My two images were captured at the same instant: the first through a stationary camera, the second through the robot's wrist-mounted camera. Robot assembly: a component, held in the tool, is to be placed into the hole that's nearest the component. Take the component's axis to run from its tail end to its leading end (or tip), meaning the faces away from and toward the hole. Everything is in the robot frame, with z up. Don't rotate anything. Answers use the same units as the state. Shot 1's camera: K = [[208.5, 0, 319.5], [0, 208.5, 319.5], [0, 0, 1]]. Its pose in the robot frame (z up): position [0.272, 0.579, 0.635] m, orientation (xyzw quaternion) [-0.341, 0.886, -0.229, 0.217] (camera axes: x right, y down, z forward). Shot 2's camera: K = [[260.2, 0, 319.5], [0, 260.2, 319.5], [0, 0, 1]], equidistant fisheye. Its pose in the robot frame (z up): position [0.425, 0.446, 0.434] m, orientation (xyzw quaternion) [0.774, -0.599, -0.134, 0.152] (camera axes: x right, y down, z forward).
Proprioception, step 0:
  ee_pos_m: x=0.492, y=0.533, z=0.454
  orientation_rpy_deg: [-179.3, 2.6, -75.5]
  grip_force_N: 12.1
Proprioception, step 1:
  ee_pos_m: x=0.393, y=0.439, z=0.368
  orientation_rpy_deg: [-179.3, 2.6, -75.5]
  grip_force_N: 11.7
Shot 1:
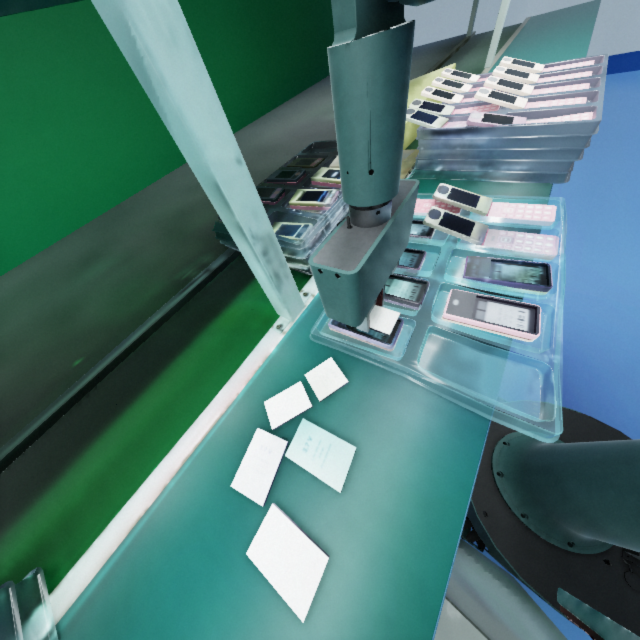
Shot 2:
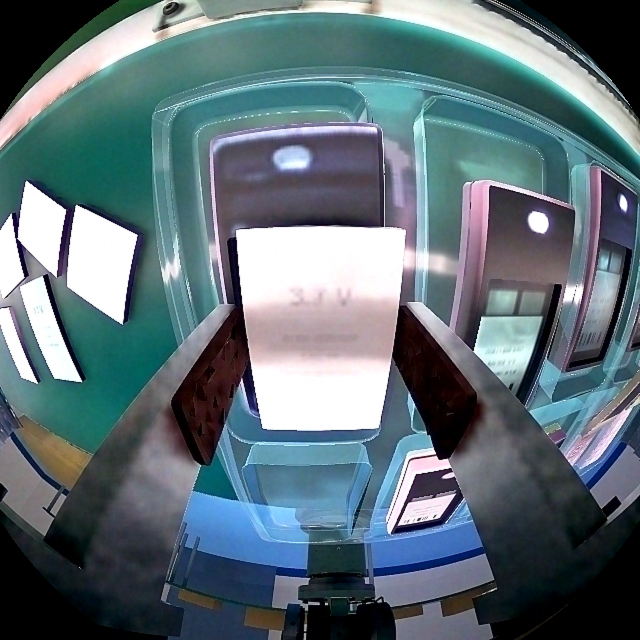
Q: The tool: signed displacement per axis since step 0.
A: x=-0.099, y=-0.094, z=-0.086

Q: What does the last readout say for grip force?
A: 11.7 N

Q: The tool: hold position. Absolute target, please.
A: x=0.393, y=0.439, z=0.368
